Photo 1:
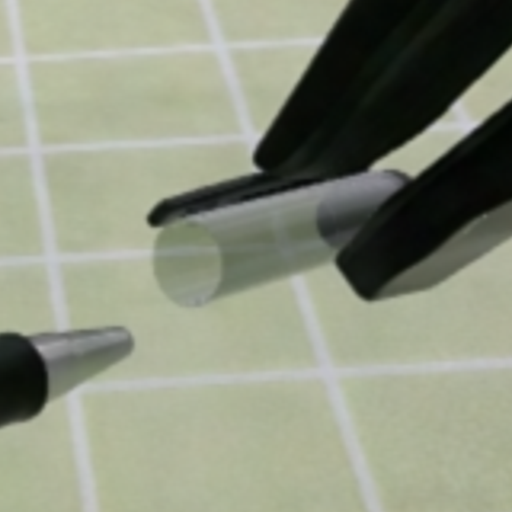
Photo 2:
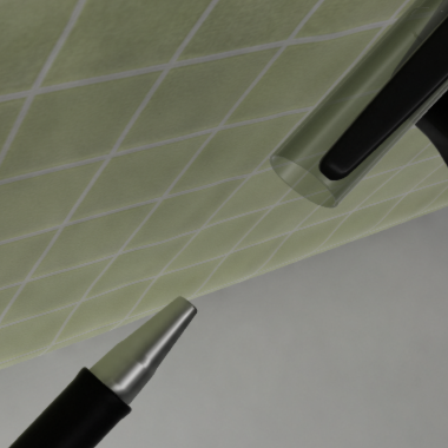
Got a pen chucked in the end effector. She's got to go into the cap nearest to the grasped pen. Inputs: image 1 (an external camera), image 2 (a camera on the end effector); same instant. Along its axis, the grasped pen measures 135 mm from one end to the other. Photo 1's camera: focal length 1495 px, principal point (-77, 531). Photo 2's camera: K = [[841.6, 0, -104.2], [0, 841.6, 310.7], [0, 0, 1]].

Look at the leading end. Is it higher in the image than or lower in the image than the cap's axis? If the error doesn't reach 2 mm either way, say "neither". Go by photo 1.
lower

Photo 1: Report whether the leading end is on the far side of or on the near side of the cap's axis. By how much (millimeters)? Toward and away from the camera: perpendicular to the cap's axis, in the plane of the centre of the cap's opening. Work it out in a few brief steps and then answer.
Photo 1: leading end at (123, 341), cap at (187, 263)
Photo 2: leading end at (189, 302), cap at (302, 181)
Let g be the gap along the axis, d the offset away from photo 1's camera, and s the offset downward in photo 1
s ≈ 5.8 mm
In photo 1 it looks 7.9 mm out along the axis: 0.62 g + 0.78 d - 0.02 s = 7.9
In photo 2 it looks 20.1 mm out along the axis: 0.96 g - 0.18 d + 0.22 s = 20.1
Solving: g = 18.7 mm, d = -4.6 mm
Answer: near side, 4.6 mm

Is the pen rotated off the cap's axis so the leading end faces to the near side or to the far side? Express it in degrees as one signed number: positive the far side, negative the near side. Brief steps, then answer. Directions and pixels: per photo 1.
Leading end at (123, 341)
10 mm back along its center line: (55, 363)
If it were straight, that would be at (55, 363)
The difference has a component of 0.7 px to the far side
At about 7.62 px/mm, that's 0.7 / 7.62 = 0.1 mm
Its rear end leans asin(0.1 / 10) = 1° that way, so its leading end points to the near side
Answer: -1
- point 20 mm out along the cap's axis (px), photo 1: (65, 297)
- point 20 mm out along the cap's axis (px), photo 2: (186, 304)
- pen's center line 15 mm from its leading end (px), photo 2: (110, 385)
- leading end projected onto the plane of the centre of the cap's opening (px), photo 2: (290, 195)
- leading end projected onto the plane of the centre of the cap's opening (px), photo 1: (235, 305)

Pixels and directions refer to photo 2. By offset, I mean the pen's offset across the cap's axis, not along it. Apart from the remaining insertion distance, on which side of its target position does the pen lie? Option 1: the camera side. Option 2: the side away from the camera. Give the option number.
2

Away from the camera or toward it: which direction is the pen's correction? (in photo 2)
Toward the camera.
